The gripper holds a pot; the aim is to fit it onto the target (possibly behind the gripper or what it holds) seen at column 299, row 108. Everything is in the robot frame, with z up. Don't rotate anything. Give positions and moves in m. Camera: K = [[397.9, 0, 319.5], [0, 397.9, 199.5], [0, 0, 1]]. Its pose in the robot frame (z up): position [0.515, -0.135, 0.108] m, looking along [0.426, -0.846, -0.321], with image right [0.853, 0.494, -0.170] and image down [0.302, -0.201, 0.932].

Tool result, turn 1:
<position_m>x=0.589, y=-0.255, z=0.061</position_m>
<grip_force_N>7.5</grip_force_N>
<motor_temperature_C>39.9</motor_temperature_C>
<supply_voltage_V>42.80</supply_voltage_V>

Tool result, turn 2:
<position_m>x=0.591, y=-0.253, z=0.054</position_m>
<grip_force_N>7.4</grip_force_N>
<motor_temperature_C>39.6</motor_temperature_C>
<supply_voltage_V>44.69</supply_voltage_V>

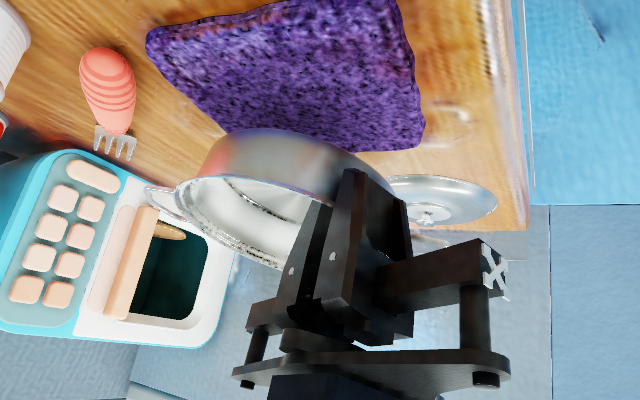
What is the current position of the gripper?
x=0.591, y=-0.253, z=0.054
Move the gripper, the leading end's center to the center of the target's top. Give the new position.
x=0.578, y=-0.249, z=0.018
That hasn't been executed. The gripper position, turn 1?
x=0.589, y=-0.255, z=0.061
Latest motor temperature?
39.6 C
